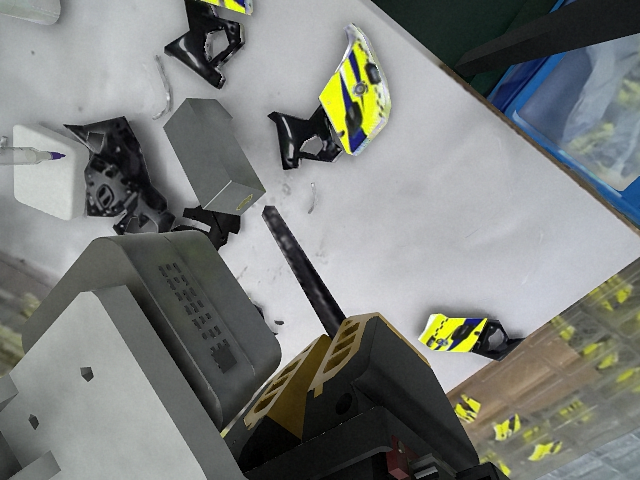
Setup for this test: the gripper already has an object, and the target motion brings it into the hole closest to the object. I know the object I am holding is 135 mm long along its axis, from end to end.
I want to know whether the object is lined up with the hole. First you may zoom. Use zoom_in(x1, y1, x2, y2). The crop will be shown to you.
zoom_in(200, 180, 300, 280)
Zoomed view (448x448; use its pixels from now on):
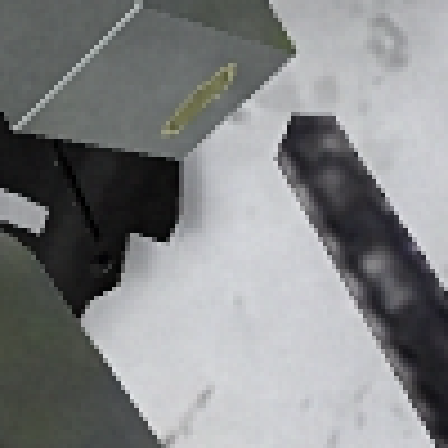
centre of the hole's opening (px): (199,100)
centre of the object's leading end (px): (289,117)
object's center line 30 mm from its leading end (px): (399,296)
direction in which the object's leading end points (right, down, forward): [-0.52, -0.81, 0.28]
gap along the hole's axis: 8 mm
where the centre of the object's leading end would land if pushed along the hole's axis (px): (264,72)

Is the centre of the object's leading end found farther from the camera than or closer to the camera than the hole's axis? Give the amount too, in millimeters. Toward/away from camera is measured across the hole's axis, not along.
farther, 1 mm
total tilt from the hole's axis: 2 degrees
